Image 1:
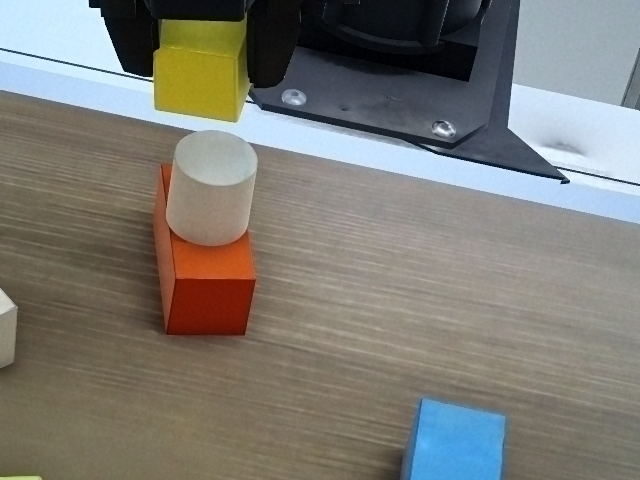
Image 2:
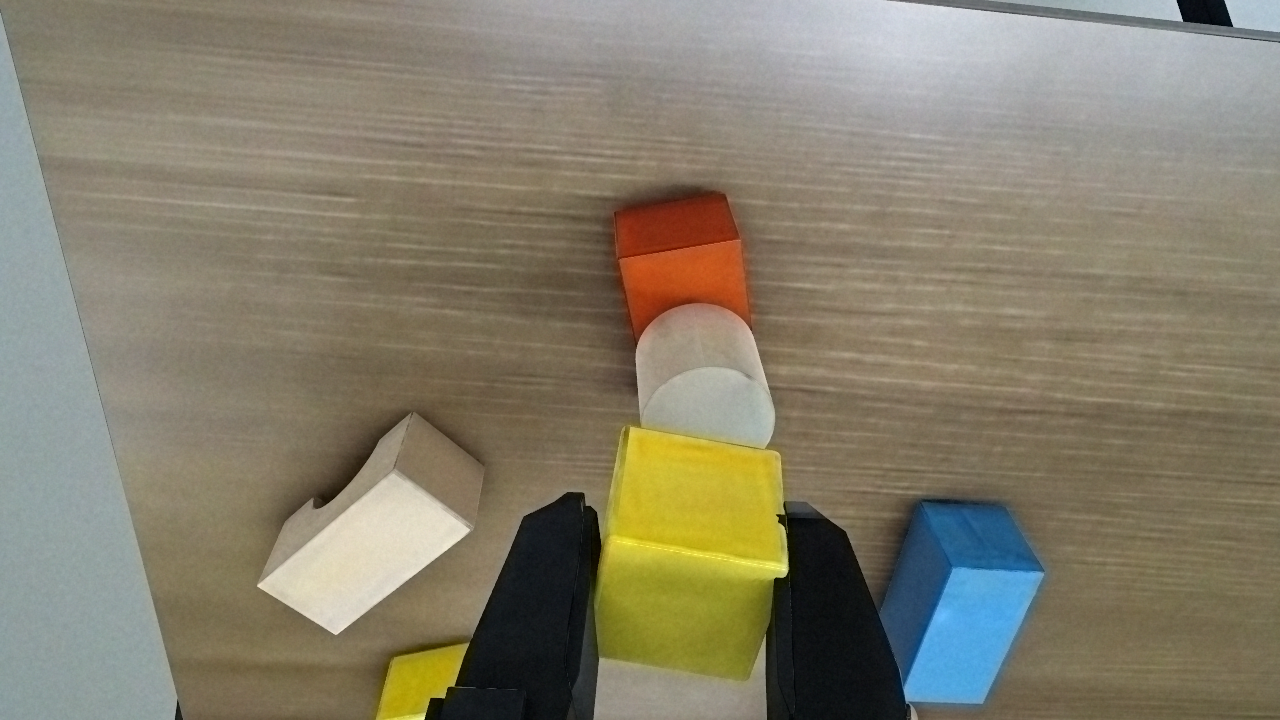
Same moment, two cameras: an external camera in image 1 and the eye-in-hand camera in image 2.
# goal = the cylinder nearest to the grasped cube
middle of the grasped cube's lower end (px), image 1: (205, 90)
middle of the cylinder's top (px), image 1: (216, 156)
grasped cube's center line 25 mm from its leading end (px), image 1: (205, 33)
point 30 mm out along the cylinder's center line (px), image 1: (226, 91)
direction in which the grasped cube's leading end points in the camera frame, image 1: [-0.04, 0.71, 0.70]
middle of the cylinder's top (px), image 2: (708, 425)
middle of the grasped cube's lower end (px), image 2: (687, 495)
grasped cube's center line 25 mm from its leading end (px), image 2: (682, 595)
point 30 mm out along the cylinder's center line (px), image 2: (726, 516)
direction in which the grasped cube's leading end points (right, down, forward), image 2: [0.08, -0.54, 0.84]
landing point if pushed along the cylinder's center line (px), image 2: (676, 415)
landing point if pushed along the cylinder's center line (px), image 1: (197, 148)
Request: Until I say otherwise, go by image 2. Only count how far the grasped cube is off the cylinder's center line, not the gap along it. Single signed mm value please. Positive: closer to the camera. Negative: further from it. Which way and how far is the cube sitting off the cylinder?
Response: 3.9
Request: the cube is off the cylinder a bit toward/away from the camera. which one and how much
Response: toward, 3.9 mm
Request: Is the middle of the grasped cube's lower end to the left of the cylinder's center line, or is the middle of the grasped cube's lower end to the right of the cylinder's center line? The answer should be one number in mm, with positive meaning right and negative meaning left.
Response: -6.6
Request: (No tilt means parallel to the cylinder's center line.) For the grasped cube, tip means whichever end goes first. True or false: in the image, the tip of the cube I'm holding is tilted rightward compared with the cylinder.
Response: True
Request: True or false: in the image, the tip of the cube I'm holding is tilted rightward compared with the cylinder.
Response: True
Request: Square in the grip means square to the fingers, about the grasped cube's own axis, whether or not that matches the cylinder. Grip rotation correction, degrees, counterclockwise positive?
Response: +11°
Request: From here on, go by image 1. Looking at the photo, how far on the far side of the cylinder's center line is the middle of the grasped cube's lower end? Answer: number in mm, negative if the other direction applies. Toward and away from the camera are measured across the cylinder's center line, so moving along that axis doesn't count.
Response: 2.6
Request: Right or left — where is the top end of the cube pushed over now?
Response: It is pushed over to the left.
